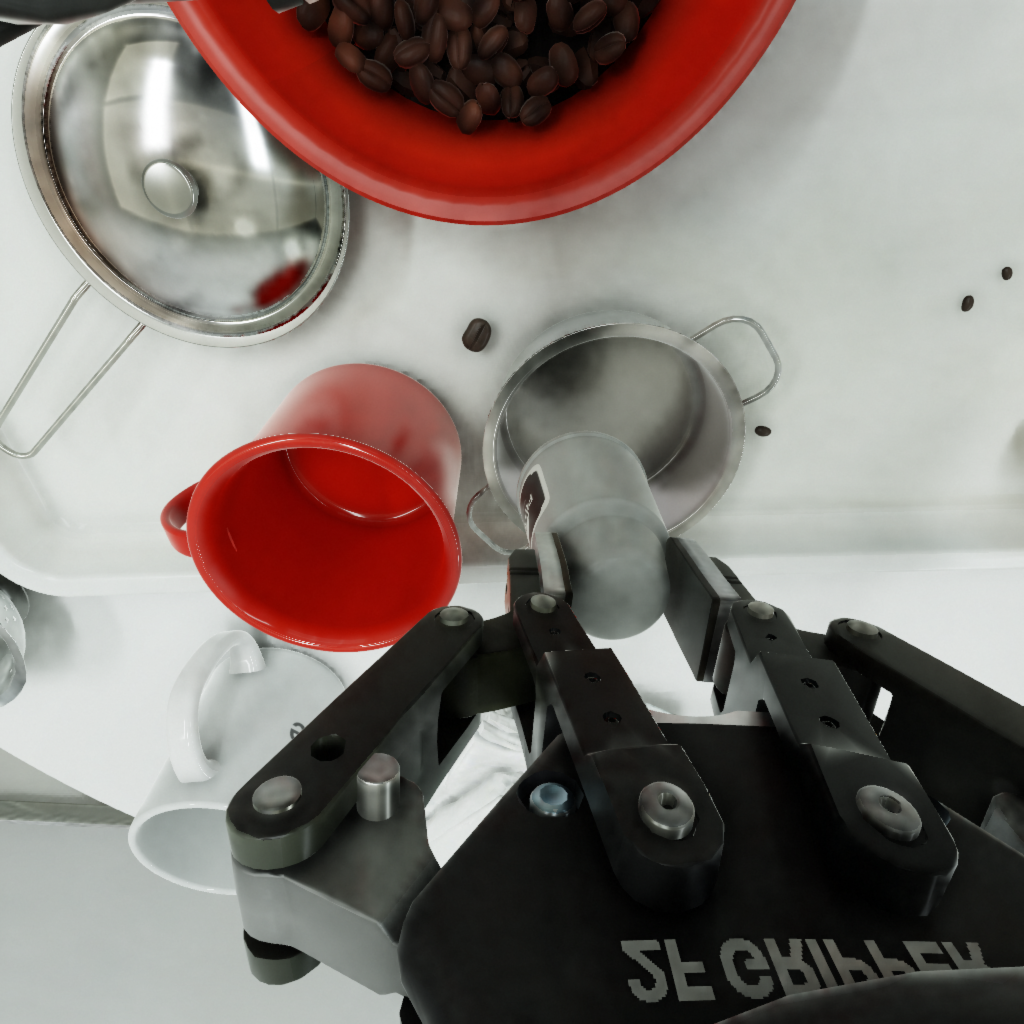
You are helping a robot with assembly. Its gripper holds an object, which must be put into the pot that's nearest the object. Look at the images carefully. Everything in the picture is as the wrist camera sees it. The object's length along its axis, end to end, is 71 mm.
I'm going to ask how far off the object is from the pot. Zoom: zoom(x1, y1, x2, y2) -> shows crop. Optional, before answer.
zoom(280, 200, 840, 760)
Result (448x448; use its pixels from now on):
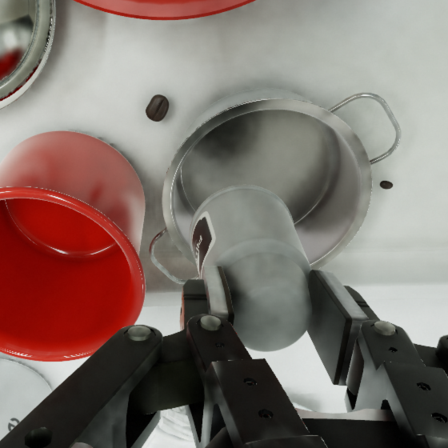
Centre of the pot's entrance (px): (265, 203)
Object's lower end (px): (241, 234)
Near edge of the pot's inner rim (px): (245, 112)
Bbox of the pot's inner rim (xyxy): [171, 108, 363, 279]
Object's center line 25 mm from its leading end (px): (249, 258)
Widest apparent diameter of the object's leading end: 105 px
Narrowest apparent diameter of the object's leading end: 94 px
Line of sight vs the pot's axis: 29 degrees
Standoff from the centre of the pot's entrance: 17 mm
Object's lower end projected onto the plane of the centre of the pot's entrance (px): (237, 215)
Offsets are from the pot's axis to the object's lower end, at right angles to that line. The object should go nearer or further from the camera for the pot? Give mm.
Nearer, 3 mm.
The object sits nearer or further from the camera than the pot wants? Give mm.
Further, 3 mm.
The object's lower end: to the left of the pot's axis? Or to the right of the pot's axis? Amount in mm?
Left, 14 mm
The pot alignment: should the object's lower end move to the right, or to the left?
Right
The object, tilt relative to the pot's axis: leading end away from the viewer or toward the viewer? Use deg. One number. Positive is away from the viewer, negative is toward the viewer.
8
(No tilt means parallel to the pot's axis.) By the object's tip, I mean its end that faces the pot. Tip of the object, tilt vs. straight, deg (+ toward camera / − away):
-8°
